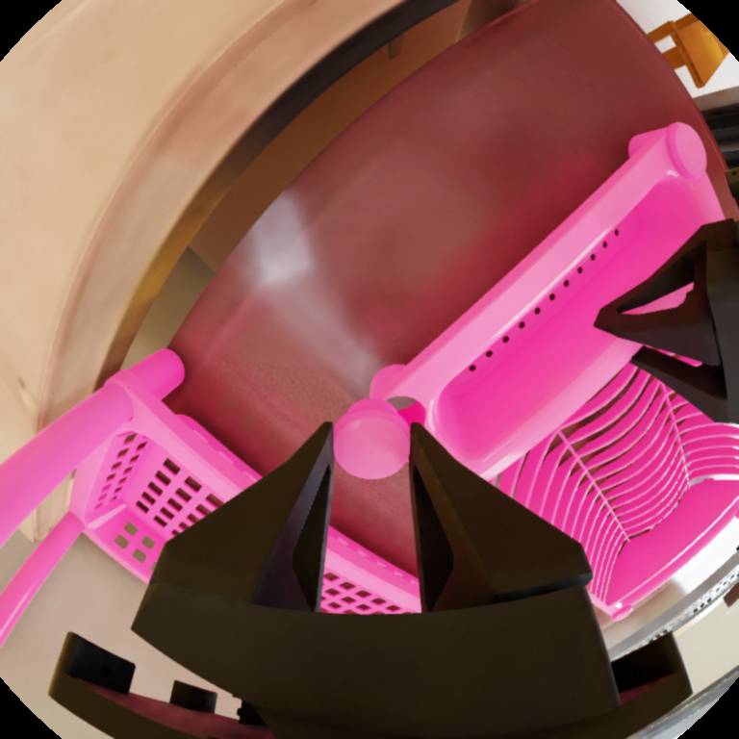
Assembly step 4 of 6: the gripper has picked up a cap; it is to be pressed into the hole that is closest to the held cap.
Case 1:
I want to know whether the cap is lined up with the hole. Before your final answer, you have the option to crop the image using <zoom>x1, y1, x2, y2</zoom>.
<zoom>290, 320, 490, 520</zoom>
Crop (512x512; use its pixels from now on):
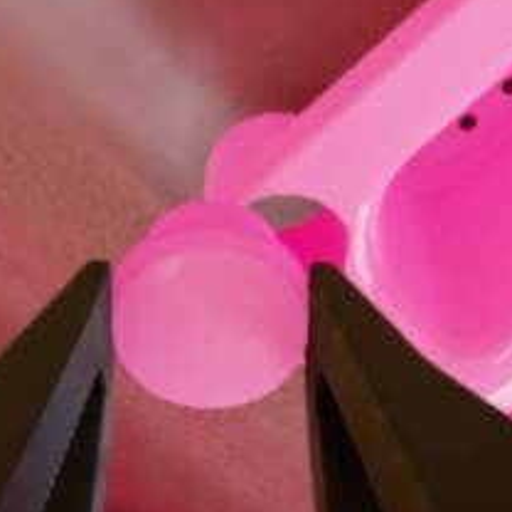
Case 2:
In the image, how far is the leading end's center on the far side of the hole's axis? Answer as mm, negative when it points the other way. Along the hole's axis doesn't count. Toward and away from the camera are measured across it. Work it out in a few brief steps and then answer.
Leading end at (211, 261), hole at (283, 258)
Gap along the axis ≈ 6.9 mm
Pushed straight in, it lands at (212, 240)
Its miss has a component of 20.1 px nearer to the camera
Scale that way ≈ 5.19 px/mm
Offset = 20.1 / 5.19 = 3.9 mm
Final answer: -3.9
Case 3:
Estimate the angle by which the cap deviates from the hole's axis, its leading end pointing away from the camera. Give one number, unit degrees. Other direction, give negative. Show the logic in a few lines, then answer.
If it were straight, the cap would be seen about 31° from end-on
It's seen about 30° from end-on
Its tail end leans 31 - 30 = 1° nearer to the camera, so its leading end points further from the camera
Final answer: 1
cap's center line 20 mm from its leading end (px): (209, 334)
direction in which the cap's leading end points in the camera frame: [0.02, -0.36, 0.93]
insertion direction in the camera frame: [0.03, -0.37, 0.93]
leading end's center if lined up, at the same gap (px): (285, 280)
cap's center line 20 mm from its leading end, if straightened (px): (208, 335)
